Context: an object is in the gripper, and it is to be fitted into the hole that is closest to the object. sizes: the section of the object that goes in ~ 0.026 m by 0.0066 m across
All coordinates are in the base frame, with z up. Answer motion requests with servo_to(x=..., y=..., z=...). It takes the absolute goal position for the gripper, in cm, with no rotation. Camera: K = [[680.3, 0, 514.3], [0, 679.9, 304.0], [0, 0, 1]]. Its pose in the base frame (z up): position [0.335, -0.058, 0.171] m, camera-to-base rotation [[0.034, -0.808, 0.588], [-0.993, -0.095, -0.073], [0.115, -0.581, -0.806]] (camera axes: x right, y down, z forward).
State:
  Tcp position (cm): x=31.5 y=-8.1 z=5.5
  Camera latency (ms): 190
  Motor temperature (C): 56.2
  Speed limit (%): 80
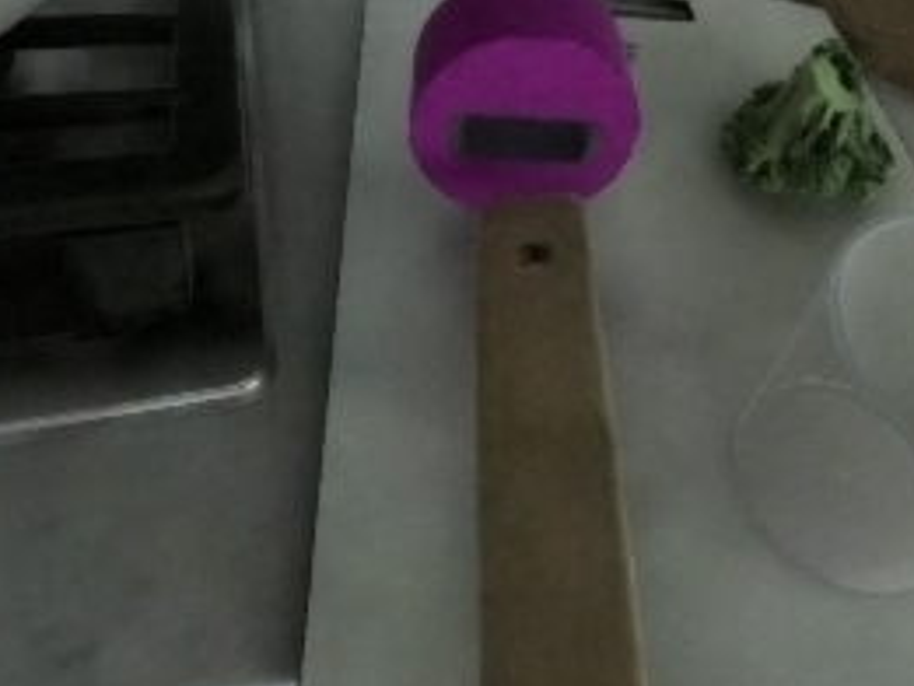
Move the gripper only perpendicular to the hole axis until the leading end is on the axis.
servo_to(x=31.5, y=-7.9, z=6.2)
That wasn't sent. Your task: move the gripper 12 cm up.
servo_to(x=31.5, y=-8.1, z=17.5)
